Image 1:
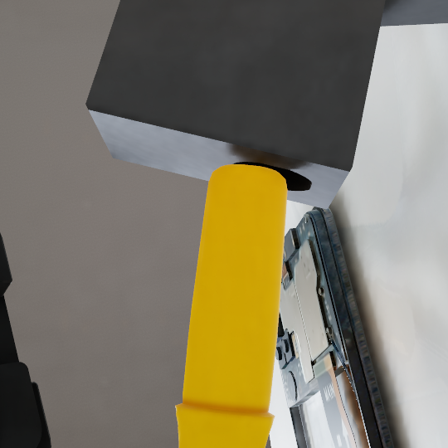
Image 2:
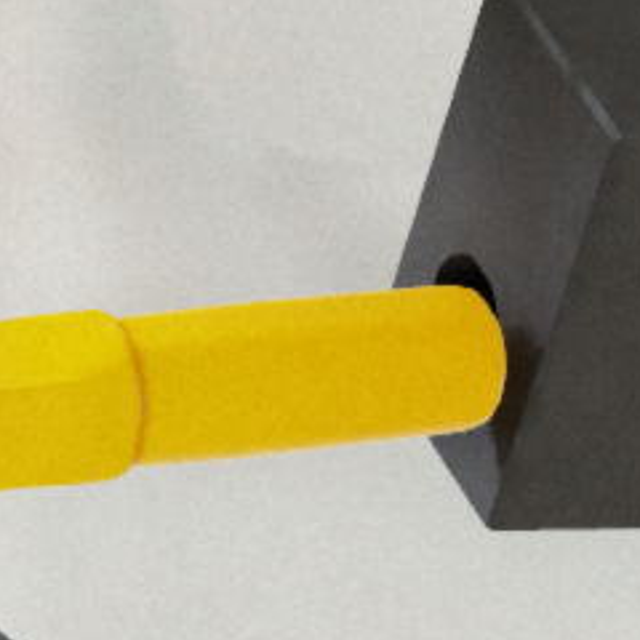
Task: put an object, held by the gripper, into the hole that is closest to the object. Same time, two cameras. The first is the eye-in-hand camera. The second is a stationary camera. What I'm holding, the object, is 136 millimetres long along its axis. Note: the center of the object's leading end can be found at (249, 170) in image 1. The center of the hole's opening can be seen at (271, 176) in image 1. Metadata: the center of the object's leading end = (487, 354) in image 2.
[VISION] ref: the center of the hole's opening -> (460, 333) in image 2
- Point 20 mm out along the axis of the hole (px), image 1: (239, 312)
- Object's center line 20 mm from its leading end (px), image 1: (234, 320)
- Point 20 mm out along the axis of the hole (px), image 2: (230, 332)
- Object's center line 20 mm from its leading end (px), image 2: (245, 380)
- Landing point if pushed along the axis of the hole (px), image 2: (507, 354)
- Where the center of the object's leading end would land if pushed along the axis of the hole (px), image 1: (252, 158)
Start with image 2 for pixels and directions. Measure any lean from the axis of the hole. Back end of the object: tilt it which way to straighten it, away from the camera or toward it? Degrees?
Toward the camera, 5.6°
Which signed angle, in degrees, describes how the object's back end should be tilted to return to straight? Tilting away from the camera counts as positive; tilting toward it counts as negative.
-5.6°
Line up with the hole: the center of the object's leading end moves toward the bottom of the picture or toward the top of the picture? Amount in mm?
2 mm up
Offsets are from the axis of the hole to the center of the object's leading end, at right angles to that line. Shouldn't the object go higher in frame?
Yes
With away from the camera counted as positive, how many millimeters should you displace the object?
8 mm
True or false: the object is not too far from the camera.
True
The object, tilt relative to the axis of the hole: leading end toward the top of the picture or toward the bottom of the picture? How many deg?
5.8° up
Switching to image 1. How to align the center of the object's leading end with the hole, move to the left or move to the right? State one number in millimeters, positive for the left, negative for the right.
-3
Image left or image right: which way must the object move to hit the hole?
Image right
